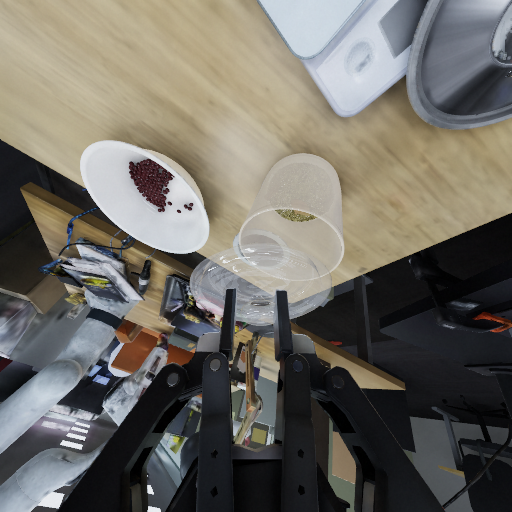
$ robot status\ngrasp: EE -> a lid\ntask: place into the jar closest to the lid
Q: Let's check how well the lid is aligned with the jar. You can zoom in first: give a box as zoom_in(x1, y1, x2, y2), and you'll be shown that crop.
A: zoom_in(170, 160, 390, 380)
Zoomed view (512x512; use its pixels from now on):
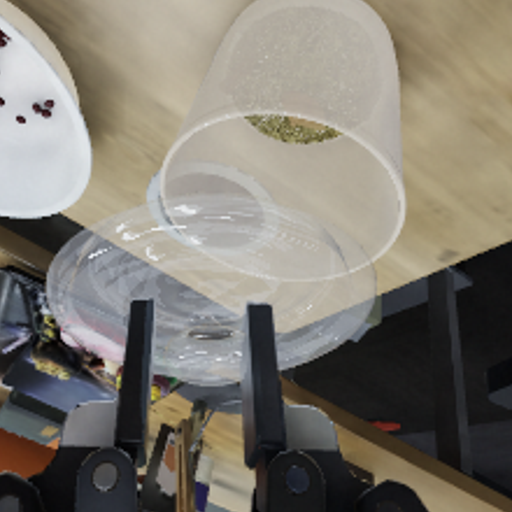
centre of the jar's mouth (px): [274, 211]
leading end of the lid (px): [210, 275]
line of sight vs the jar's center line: 48°
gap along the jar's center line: 40.1 mm
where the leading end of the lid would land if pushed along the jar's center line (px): [237, 184]
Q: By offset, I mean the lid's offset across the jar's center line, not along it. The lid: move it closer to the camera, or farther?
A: Farther
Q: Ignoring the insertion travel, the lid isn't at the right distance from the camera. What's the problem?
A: It's too close to the camera.
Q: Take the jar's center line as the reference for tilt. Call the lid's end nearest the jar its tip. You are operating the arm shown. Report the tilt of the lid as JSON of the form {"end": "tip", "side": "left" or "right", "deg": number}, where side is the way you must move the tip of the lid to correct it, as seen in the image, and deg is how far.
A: {"end": "tip", "side": "right", "deg": 14}
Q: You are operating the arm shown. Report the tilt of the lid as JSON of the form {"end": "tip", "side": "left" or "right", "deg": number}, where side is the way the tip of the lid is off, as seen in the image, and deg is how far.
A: {"end": "tip", "side": "left", "deg": 14}
